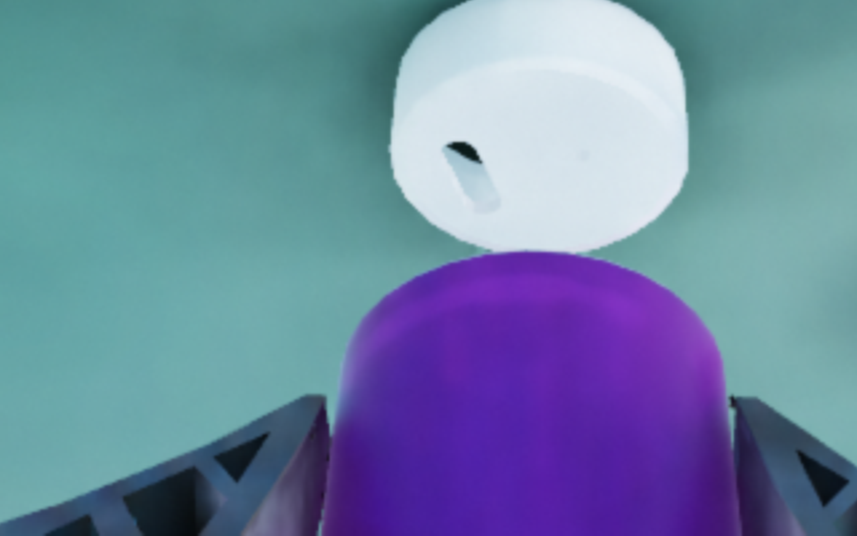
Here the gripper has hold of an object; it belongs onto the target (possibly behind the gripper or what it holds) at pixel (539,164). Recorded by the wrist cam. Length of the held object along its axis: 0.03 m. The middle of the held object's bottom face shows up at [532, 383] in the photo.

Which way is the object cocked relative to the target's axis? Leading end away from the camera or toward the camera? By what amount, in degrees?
Away, 5°
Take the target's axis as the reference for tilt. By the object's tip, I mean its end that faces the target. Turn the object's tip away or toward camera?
toward
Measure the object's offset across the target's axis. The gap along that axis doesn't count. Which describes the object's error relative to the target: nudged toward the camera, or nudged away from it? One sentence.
It's nudged away from the camera.
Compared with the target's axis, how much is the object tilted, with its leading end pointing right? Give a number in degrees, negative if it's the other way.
0
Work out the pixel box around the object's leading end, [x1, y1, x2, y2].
[340, 248, 723, 501]
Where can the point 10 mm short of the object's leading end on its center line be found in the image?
[531, 500]
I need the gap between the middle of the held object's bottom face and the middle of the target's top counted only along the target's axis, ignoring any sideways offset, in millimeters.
17.1 mm
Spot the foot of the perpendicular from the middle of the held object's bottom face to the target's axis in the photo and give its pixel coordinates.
[538, 348]
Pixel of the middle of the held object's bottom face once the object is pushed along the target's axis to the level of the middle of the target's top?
[534, 199]
